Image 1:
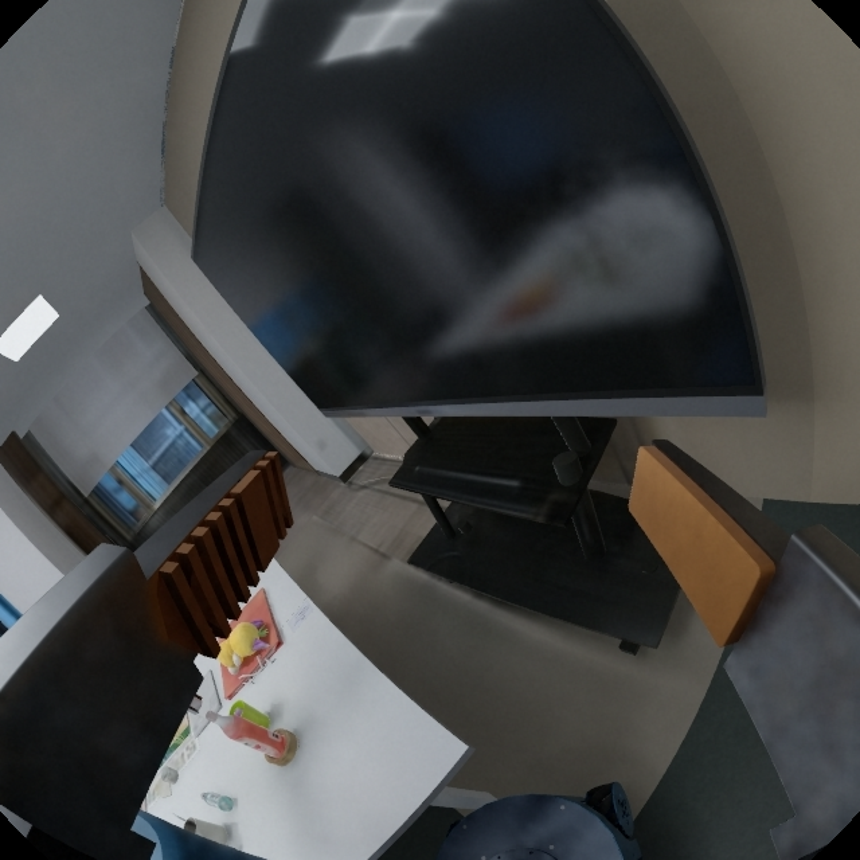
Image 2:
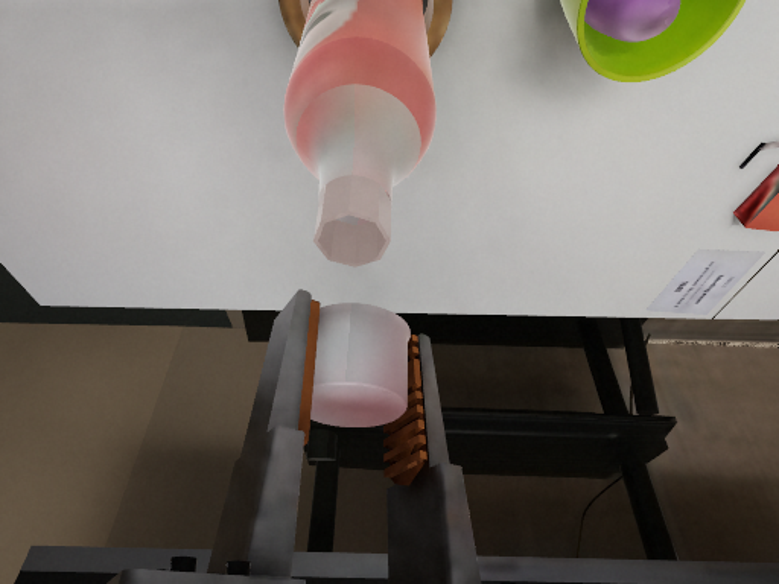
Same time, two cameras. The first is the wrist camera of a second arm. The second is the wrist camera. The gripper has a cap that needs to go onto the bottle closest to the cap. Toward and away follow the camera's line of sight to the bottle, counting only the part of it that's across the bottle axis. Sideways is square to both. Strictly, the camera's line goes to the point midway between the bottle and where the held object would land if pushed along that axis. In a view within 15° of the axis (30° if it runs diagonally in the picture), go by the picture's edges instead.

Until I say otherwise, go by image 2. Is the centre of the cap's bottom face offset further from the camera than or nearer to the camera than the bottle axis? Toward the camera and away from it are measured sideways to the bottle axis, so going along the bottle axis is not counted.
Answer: further

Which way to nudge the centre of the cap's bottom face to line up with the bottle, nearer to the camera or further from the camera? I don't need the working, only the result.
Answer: nearer

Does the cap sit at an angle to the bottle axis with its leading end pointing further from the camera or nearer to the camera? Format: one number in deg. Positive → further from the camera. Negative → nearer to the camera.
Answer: -4

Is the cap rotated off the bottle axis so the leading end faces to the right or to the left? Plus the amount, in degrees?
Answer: 0 degrees
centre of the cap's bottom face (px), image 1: (198,705)
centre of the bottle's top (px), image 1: (208,714)
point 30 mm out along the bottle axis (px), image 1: (196,708)
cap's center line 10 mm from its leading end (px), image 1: (194,703)
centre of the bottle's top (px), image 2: (352,241)
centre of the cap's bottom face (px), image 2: (355,333)
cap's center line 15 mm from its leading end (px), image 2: (351,382)
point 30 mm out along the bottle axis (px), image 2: (345,318)
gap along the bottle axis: 3.04 cm
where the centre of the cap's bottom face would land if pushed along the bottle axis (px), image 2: (360,256)
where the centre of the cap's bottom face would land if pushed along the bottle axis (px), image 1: (209,711)
